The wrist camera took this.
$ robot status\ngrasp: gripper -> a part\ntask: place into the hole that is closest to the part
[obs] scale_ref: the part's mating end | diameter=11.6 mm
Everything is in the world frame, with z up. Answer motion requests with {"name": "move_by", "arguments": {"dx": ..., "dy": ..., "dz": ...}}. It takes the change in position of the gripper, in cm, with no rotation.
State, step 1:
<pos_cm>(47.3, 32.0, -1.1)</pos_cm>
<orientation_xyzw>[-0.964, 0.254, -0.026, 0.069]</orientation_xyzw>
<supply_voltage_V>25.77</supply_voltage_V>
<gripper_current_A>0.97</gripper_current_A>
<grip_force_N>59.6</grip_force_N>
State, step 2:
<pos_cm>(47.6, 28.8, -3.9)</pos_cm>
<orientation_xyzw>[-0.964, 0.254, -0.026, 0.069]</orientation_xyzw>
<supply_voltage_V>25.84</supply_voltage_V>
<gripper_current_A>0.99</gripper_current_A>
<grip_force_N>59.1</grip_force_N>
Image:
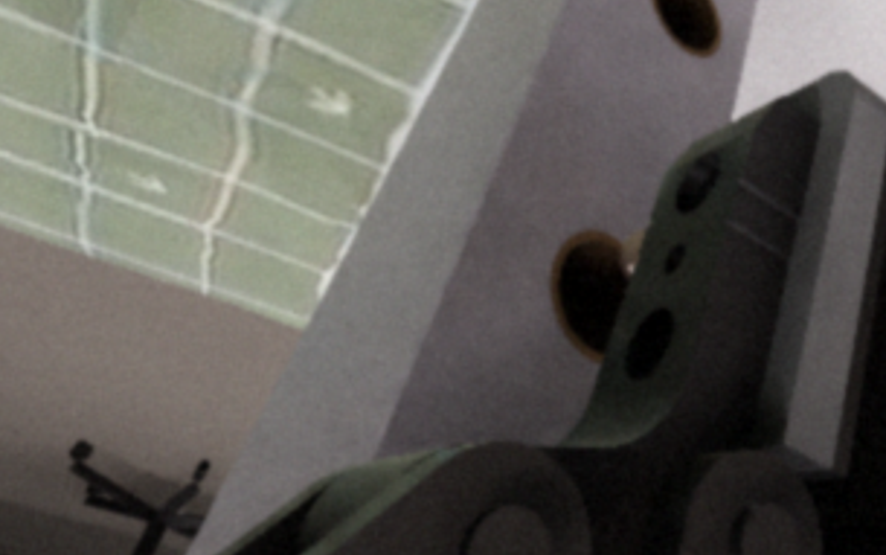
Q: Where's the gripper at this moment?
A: (47.6, 28.8, -3.9)
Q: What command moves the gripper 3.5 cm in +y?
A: {"name": "move_by", "arguments": {"dx": 0.0, "dy": 3.5, "dz": 0.0}}
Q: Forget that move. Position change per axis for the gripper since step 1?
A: (0.3, -3.2, -2.8)
